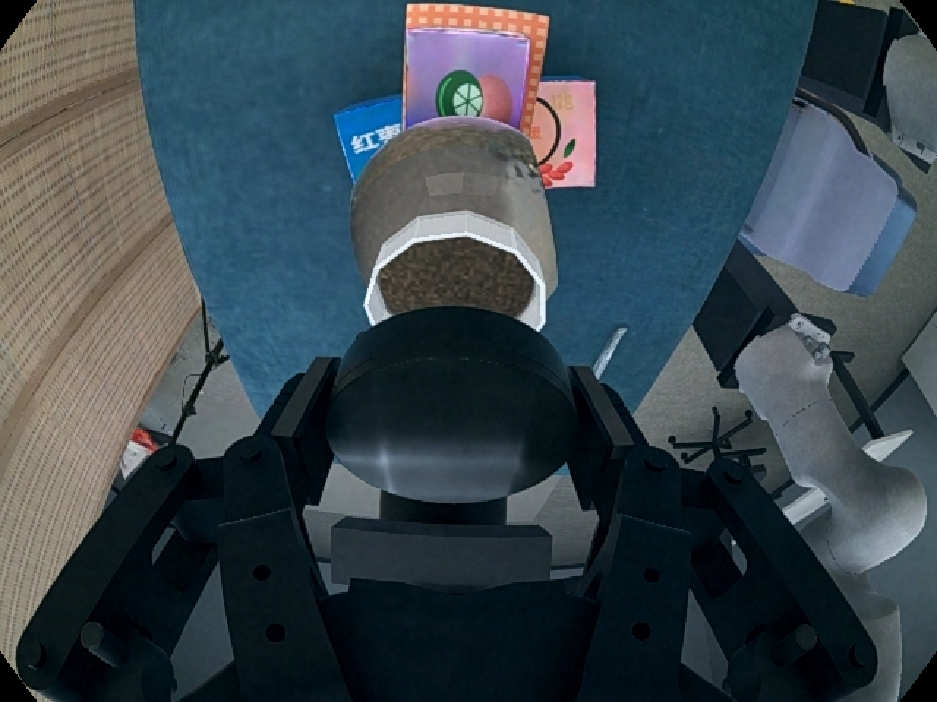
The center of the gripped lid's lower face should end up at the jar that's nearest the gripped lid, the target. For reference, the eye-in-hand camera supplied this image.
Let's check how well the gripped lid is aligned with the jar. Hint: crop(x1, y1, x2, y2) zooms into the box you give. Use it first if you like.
crop(230, 120, 650, 540)
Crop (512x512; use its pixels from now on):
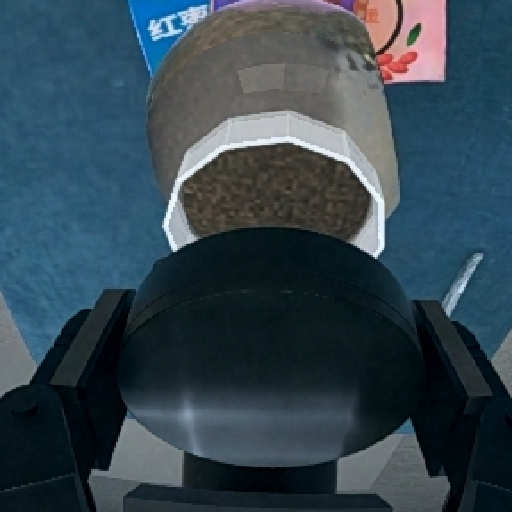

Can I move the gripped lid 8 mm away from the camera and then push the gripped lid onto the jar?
Not yet. That move goes the wrong way. Swing the gripped lid's tail end 3.9 degrees away from the camera, pivoting on its leading end. Shift the gripped lid 8 mm towards the camera. Then push it straight on.
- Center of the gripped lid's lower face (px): (271, 341)
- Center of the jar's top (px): (274, 236)
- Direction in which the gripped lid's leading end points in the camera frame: [-0.02, -0.67, 0.74]

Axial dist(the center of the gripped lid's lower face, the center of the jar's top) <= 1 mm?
No
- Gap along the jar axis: 28 mm
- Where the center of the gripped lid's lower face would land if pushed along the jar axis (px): (273, 258)
